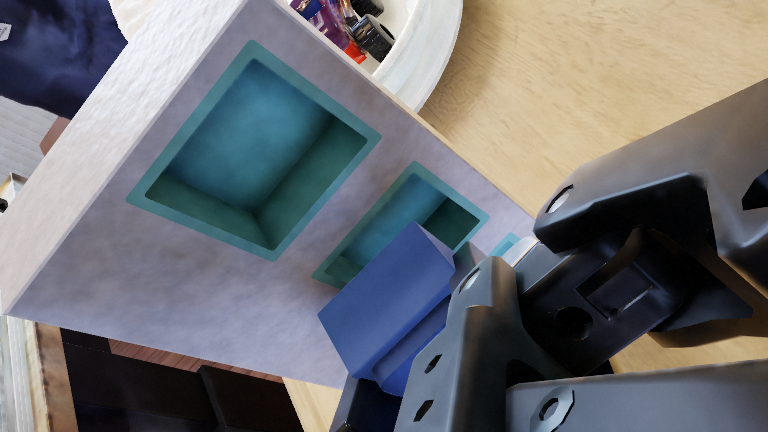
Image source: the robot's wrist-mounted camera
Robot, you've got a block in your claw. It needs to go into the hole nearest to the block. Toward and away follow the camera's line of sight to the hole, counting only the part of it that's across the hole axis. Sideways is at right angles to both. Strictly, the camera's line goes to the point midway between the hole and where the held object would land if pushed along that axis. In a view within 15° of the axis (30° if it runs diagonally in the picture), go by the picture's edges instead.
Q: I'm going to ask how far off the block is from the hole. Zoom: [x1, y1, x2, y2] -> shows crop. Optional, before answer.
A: [180, 90, 520, 430]
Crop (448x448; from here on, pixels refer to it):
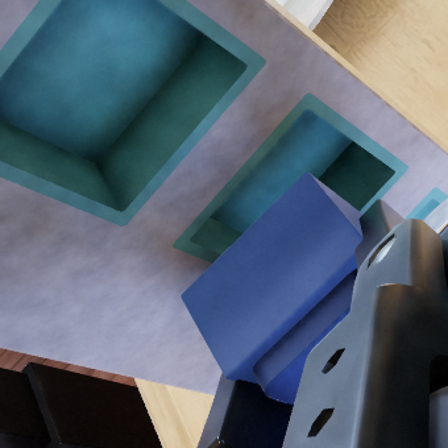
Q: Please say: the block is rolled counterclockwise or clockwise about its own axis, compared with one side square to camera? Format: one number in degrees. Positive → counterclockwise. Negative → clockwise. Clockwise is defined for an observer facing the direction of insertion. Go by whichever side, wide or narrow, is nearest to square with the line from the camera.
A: 14
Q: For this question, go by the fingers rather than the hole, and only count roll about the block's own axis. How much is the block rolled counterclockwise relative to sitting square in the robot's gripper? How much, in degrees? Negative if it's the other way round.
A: -4
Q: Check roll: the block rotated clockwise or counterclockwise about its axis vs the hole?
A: clockwise
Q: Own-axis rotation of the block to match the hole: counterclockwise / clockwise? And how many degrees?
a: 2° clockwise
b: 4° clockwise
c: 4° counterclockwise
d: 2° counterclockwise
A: c
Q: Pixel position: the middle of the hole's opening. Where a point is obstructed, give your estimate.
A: (298, 204)
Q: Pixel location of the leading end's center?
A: (288, 261)
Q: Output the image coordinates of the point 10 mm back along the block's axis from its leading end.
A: (315, 299)
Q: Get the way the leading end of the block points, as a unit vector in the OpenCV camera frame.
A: [-0.46, -0.59, 0.66]
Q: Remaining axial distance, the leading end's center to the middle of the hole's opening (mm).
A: 10 mm
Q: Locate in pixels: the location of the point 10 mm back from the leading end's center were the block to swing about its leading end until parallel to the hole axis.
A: (315, 298)
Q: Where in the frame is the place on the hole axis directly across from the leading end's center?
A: (324, 237)
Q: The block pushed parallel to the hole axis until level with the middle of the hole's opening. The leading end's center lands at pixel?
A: (263, 227)
